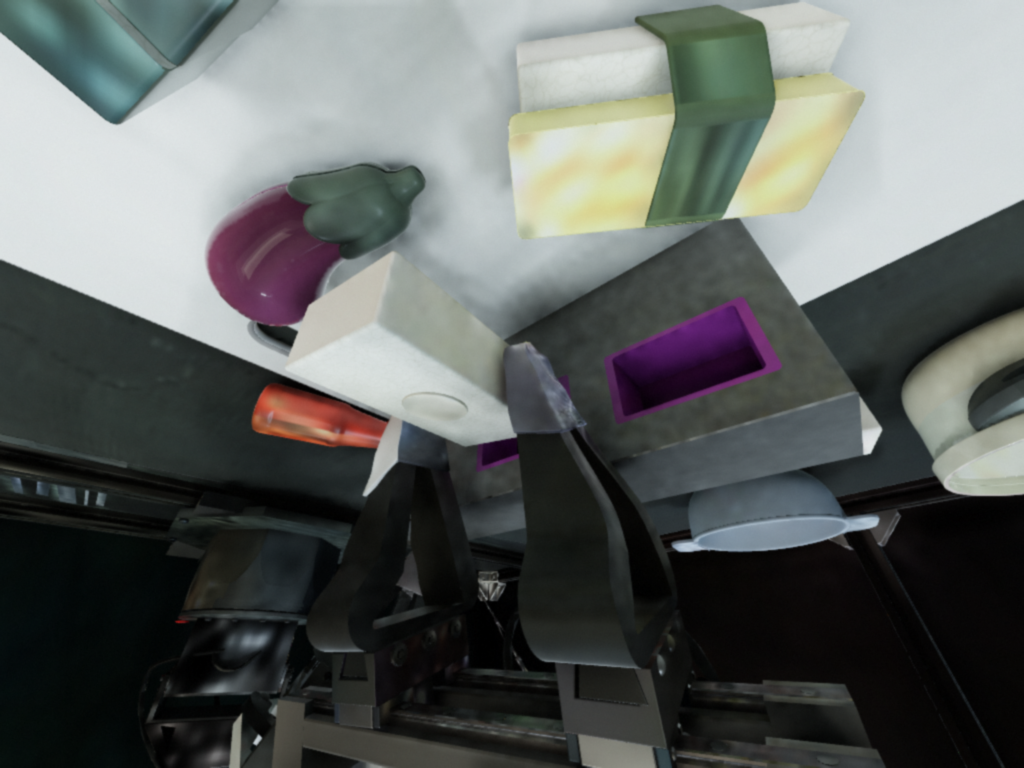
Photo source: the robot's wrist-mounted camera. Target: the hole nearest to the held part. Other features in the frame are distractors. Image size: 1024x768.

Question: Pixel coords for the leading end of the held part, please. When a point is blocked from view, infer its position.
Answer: (505, 413)

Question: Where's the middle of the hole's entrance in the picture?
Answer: (520, 424)

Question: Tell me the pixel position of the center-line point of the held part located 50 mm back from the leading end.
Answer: (404, 353)

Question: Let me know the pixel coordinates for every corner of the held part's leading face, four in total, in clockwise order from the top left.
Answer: (470, 397), (548, 376), (548, 432), (464, 447)

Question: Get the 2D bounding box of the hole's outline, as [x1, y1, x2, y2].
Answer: [481, 380, 567, 466]

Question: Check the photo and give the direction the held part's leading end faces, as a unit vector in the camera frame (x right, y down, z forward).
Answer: [0.57, 0.40, 0.72]

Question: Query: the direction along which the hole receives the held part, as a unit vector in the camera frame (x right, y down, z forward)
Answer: [0.63, 0.46, 0.63]

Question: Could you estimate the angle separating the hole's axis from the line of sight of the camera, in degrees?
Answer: 46.5°

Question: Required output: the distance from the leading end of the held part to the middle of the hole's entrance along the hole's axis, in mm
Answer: 11.6 mm

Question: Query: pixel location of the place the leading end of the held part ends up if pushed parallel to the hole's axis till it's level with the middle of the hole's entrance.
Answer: (523, 425)

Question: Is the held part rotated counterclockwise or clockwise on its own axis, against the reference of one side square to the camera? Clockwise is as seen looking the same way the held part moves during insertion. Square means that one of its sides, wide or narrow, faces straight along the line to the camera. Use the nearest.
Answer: Counterclockwise

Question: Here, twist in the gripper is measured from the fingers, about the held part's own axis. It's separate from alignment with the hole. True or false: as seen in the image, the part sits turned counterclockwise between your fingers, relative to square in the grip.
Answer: False

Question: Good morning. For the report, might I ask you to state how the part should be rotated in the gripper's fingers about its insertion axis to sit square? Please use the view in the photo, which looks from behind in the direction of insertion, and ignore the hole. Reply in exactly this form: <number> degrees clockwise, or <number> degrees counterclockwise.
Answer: 6.8 degrees counterclockwise

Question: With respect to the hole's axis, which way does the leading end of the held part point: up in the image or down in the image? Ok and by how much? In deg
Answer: Up, 1.5°

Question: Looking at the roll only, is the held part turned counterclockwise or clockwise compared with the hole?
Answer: Clockwise

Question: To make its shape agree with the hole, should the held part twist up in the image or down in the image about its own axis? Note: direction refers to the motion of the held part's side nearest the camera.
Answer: Up

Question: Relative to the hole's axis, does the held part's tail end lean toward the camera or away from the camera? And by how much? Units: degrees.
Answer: Toward, 6.8°

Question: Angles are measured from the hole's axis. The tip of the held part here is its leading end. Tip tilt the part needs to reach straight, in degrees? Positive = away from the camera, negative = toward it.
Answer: -6.8°
